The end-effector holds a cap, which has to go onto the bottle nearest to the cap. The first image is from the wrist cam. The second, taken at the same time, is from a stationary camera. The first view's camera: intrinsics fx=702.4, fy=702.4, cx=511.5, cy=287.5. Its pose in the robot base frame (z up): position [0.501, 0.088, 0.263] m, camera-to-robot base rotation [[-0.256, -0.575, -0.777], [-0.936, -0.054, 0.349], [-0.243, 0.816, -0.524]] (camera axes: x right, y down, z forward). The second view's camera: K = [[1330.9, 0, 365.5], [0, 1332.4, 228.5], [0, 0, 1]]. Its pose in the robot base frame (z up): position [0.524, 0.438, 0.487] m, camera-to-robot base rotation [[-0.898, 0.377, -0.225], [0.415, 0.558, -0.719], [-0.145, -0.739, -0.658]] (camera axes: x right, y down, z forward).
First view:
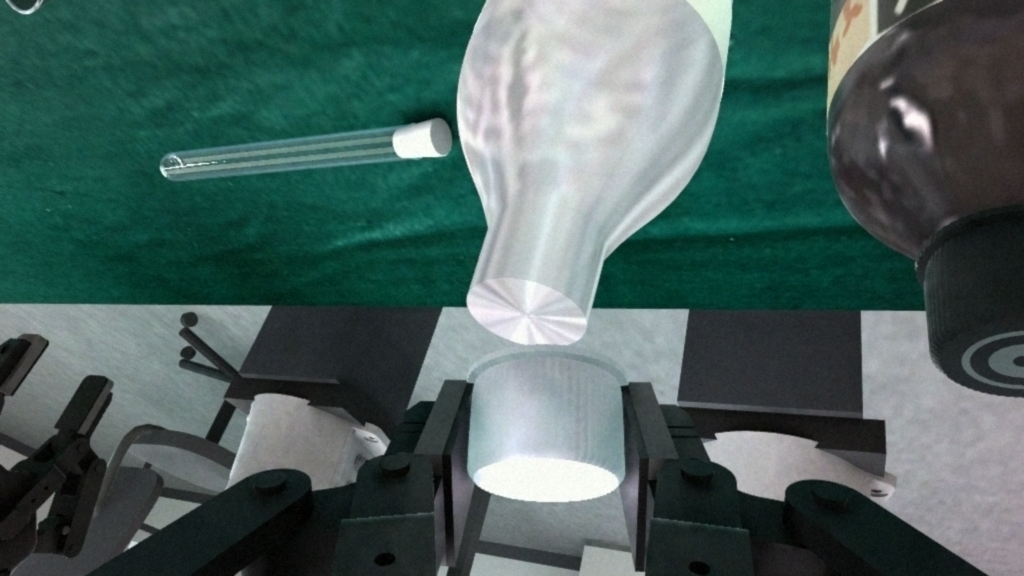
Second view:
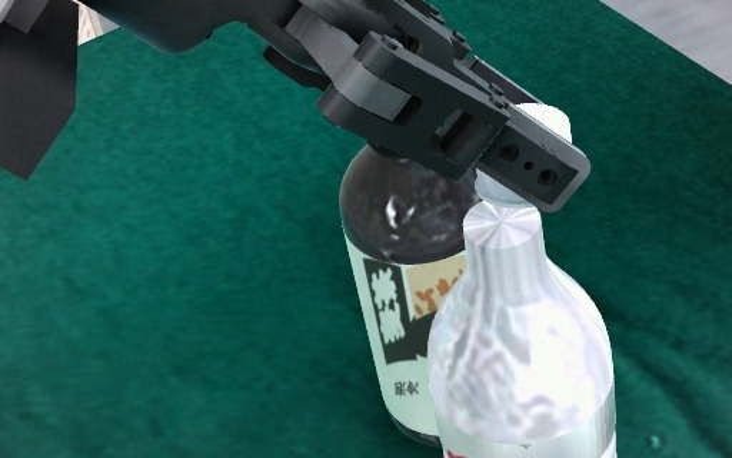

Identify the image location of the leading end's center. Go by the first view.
[547, 380]
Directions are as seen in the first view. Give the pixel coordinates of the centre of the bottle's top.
[525, 315]
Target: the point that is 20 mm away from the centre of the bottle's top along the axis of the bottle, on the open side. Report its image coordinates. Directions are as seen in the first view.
[502, 401]
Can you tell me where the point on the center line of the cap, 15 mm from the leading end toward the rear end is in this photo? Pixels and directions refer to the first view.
[546, 448]
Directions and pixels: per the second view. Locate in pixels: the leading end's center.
[527, 182]
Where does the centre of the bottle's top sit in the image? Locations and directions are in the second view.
[501, 221]
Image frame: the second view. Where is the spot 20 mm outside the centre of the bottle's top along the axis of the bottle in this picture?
[496, 175]
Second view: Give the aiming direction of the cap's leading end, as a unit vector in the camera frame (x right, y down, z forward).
[0.16, 0.86, 0.49]
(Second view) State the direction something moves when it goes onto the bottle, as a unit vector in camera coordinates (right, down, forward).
[0.15, 0.74, 0.66]
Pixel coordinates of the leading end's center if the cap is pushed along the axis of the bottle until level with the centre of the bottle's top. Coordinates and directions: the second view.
[528, 201]
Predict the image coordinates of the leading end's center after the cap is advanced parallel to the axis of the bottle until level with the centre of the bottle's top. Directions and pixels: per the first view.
[555, 347]
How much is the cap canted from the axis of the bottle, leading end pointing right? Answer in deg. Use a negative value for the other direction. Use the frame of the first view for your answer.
-12
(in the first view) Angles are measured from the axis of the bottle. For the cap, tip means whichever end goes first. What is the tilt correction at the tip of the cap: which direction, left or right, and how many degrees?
Right, 12°
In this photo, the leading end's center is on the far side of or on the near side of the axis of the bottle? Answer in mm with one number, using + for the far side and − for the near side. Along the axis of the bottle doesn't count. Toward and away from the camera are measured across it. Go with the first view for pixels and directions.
10.4
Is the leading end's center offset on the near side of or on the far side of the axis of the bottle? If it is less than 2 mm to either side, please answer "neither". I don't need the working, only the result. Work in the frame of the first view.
far side
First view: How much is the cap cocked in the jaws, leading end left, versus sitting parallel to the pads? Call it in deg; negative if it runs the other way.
0
